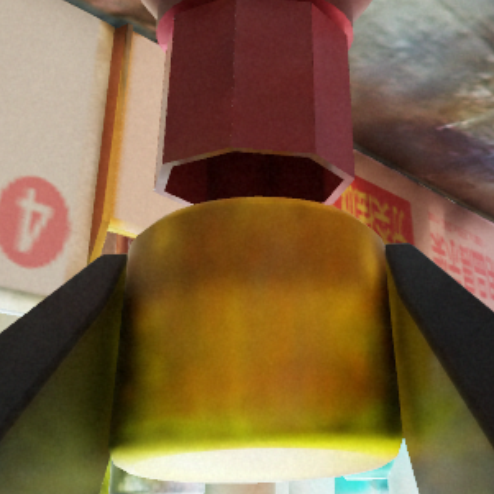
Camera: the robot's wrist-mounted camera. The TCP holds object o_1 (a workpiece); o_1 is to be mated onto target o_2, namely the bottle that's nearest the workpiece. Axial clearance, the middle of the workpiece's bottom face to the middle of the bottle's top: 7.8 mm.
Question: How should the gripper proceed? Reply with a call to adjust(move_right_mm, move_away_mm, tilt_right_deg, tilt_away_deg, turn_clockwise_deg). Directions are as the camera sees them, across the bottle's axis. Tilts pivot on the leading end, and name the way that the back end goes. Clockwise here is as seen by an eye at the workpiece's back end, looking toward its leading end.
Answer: adjust(-0.8, 0.1, -1, 4, 0)
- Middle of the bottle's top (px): (252, 185)
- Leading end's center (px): (257, 240)
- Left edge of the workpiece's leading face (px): (134, 242)
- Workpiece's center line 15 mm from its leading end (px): (257, 360)
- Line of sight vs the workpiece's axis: 70°
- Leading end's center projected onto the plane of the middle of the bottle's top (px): (258, 185)
